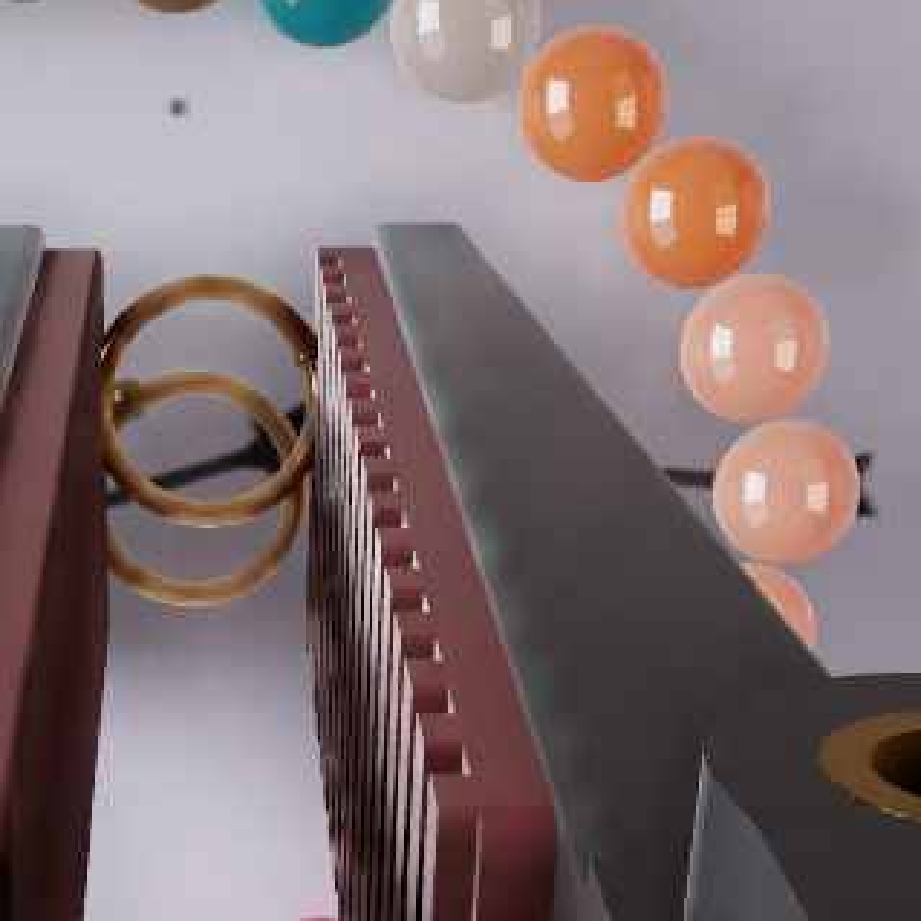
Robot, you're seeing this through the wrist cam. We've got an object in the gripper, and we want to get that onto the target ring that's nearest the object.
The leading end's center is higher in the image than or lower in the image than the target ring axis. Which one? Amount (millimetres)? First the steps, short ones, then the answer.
Leading end at (215, 399), target ring at (190, 482)
Gap along the axis ≈ 4.2 mm
Pushed straight on, it lands at (207, 403)
Its miss has a component of 79.4 px toward the top of the picture
Scale that way ≈ 18.97 px/mm
Offset = 79.4 / 18.97 = 4.2 mm
=> 4.2 mm higher

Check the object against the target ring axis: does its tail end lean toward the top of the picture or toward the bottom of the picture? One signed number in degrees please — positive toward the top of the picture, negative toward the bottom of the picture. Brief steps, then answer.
Leading end at (215, 399)
10 mm back along its center line: (217, 399)
If it were straight, that would be at (236, 389)
The difference has a component of 10.3 px toward the bottom of the picture
At about 21.48 px/mm, that's 10.3 / 21.48 = 0.5 mm
Its tail end leans asin(0.5 / 10) = 3° that way, so its leading end points toward the top of the picture
=> -3
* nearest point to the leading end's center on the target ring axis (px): (198, 481)
